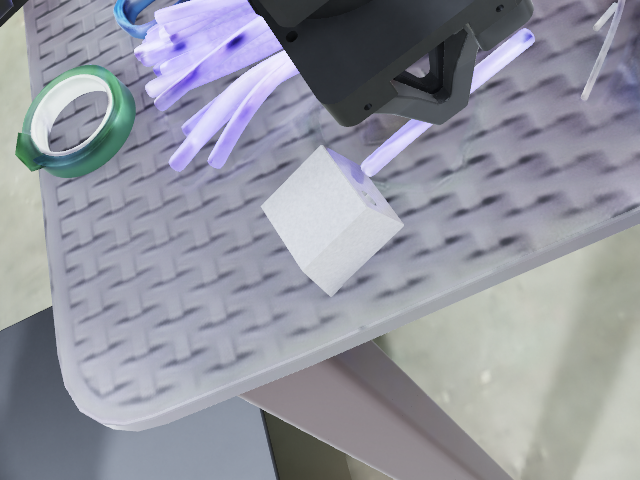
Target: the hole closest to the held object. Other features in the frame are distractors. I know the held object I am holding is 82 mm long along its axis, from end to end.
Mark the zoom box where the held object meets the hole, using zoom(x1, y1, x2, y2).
zoom(300, 80, 450, 230)
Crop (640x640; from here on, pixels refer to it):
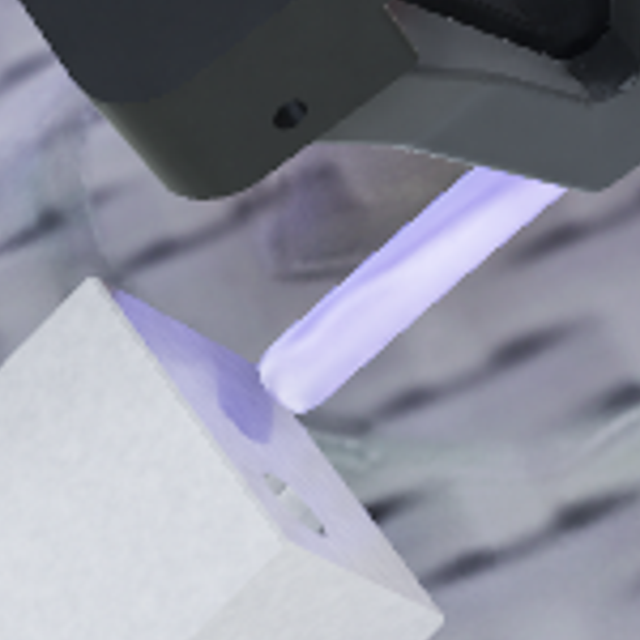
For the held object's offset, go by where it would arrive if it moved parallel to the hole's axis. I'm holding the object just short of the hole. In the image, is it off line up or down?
up
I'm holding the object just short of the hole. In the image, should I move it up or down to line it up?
down
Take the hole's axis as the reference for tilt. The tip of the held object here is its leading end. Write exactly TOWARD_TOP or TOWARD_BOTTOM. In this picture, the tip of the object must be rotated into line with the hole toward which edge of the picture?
TOWARD_BOTTOM
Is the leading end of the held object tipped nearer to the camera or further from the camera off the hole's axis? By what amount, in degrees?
Nearer, 4°
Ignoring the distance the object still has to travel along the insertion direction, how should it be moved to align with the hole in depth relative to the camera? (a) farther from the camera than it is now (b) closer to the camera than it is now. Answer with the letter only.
b
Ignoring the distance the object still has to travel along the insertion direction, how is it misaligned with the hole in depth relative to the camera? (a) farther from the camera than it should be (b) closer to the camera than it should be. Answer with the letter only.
a
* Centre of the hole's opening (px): (294, 503)
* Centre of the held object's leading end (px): (272, 394)
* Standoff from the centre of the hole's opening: 4.8 mm
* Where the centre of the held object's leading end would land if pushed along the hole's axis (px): (235, 430)
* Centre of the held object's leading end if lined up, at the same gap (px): (331, 467)
